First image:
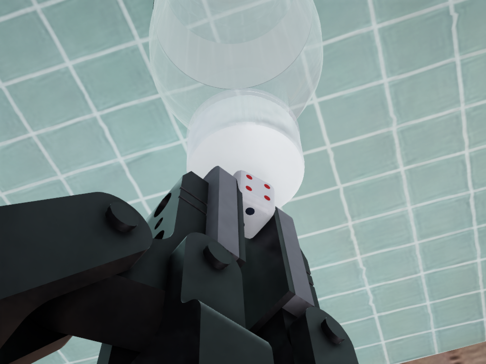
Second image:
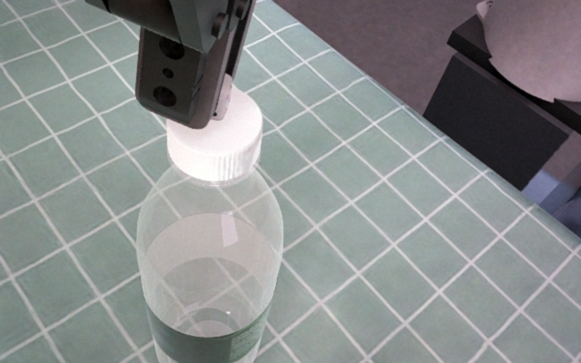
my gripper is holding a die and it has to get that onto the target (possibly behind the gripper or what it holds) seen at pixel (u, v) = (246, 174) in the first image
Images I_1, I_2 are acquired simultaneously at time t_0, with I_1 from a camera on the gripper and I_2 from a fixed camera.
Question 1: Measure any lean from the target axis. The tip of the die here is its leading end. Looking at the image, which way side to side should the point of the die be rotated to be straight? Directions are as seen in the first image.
Left
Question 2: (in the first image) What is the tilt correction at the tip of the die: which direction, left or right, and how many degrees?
Left, 4°
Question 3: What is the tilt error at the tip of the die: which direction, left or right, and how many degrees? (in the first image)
Right, 4°
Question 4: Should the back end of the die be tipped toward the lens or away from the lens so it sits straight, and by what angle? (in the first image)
Away from the lens, 5°
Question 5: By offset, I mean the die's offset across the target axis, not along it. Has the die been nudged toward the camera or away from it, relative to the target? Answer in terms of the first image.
Away from it
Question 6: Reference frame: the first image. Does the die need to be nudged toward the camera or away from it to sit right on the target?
Toward it
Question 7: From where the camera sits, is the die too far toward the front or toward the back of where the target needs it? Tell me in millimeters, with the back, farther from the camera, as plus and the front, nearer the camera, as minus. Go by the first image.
+2.3 mm
